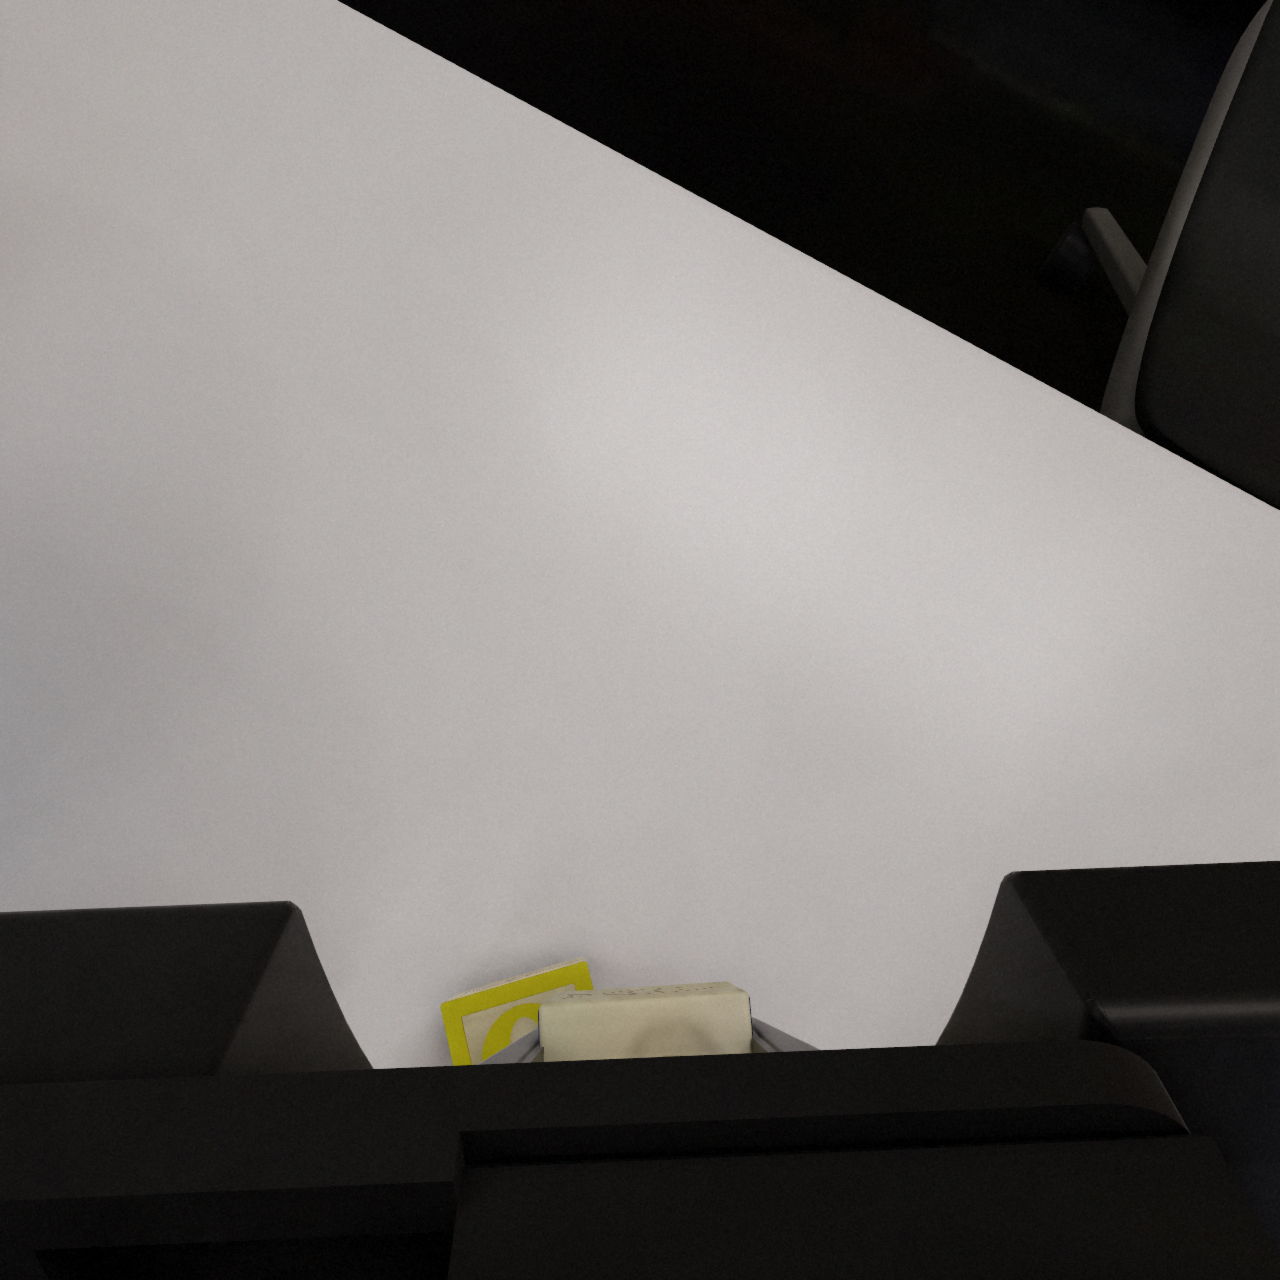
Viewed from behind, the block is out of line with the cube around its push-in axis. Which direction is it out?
Clockwise

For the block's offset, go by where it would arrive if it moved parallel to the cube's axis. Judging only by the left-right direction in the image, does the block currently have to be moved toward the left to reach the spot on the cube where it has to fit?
Yes

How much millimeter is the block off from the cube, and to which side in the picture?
19.6 mm to the right

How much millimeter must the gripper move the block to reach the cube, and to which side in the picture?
19.6 mm to the left
